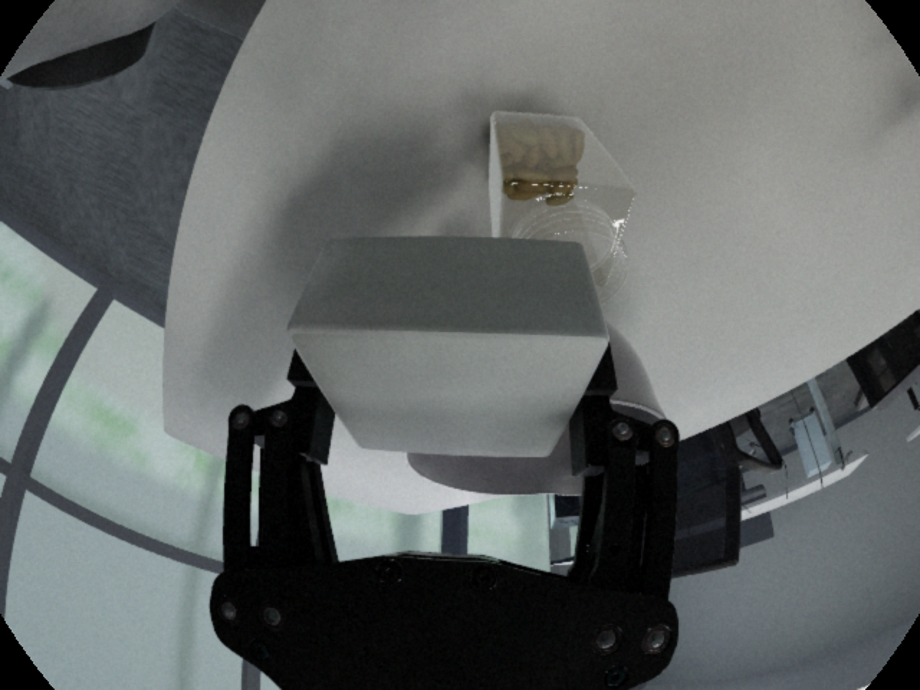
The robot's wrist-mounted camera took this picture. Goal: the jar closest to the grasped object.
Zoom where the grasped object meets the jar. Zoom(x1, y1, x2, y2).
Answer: zoom(150, 60, 690, 600)
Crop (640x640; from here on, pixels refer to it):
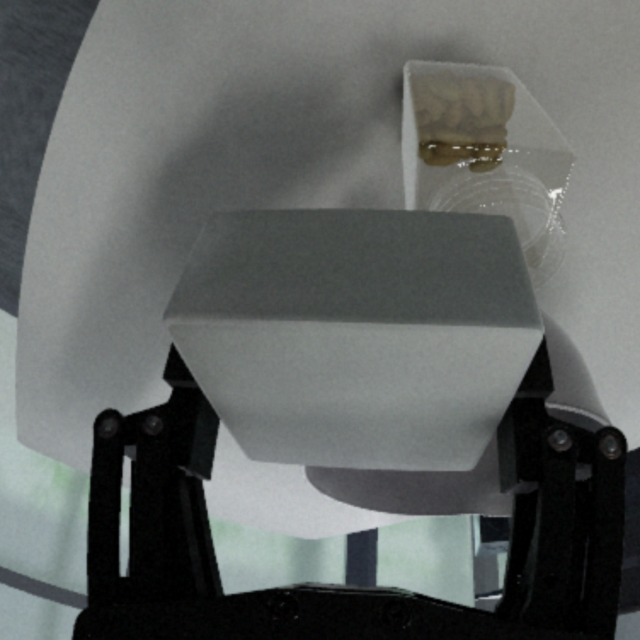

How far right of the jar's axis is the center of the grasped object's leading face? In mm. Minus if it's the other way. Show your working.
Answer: Leading end at (361, 313), jar at (502, 256)
Gap along the axis ≈ 41.5 mm
Pushed straight on, it lands at (366, 204)
Its miss has a component of 126.7 px left
Scale that way ≈ 3.26 px/mm
Offset = 126.7 / 3.26 = 38.9 mm
=> -38.9

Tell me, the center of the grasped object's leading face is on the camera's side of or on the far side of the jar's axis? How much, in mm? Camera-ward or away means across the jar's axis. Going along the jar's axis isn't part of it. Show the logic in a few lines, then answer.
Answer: Leading end at (361, 313), jar at (502, 256)
Gap along the axis ≈ 41.5 mm
Pushed straight on, it lands at (366, 204)
Its miss has a component of 70.6 px towards the camera
Scale that way ≈ 2.53 px/mm
Offset = 70.6 / 2.53 = 27.9 mm
=> camera's side, 27.9 mm
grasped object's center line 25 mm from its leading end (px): (354, 414)
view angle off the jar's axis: 44°
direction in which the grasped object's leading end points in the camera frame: [0.05, -0.80, 0.60]
